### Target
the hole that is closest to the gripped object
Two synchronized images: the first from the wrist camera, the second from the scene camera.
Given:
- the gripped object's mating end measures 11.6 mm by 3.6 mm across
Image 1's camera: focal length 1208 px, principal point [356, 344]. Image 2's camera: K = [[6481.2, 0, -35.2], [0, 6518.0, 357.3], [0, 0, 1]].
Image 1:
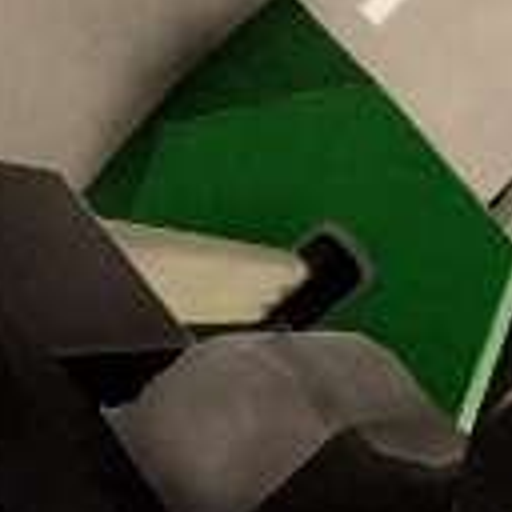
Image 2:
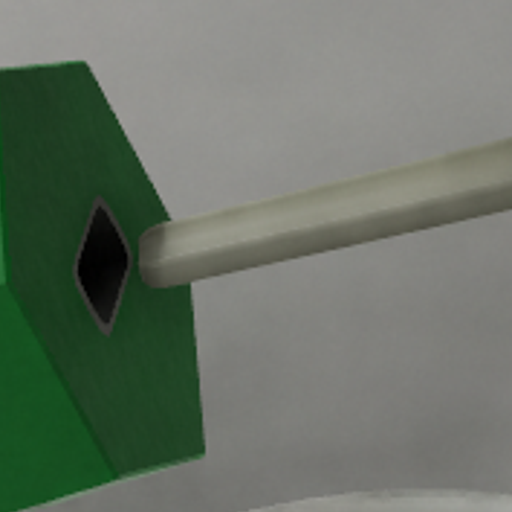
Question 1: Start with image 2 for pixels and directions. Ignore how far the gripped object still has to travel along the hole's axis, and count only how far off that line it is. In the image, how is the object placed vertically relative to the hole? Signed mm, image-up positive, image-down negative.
-0.9 mm
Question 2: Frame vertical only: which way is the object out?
Toward the bottom
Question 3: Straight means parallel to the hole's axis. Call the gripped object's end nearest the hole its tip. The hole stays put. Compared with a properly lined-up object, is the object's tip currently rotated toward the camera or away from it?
The tip is rotated 14° toward the camera.
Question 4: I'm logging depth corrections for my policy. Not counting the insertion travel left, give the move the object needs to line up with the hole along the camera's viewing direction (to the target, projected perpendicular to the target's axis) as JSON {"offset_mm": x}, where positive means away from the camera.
{"offset_mm": -1.3}
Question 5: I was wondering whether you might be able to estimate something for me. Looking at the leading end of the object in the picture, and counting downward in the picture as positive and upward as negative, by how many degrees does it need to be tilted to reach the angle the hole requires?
+5°
